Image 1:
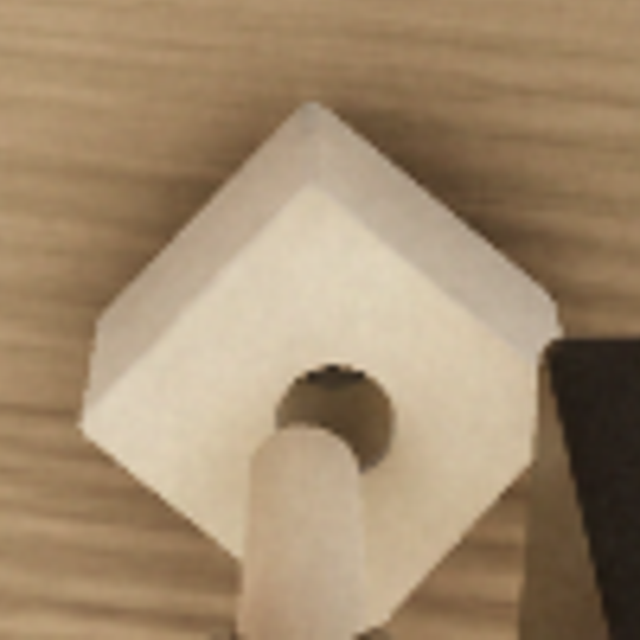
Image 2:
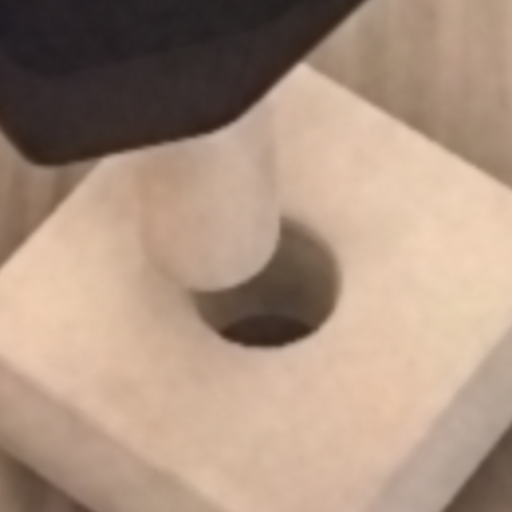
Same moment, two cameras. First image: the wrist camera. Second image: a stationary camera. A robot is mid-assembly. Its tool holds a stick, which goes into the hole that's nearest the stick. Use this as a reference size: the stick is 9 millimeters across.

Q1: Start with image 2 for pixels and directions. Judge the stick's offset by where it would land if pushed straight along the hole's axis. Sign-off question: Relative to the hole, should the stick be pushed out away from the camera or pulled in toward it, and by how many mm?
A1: In toward the camera, 3 mm
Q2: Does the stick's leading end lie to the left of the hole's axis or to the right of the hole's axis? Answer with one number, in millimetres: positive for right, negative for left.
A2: -3
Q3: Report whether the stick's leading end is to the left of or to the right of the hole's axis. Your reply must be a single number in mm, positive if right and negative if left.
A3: -3
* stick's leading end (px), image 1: x=303, y=475
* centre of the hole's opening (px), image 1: x=336, y=424
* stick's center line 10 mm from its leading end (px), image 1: x=302, y=555
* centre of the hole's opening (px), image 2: x=264, y=278
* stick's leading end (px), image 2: x=208, y=232
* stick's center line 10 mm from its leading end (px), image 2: x=202, y=144
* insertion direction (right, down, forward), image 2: [0.14, 0.56, 0.82]
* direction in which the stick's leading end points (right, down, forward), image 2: [0.13, 0.56, 0.82]
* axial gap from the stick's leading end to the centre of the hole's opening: 2 mm
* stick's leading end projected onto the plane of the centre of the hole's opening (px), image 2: x=209, y=246
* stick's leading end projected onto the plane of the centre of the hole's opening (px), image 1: x=303, y=462
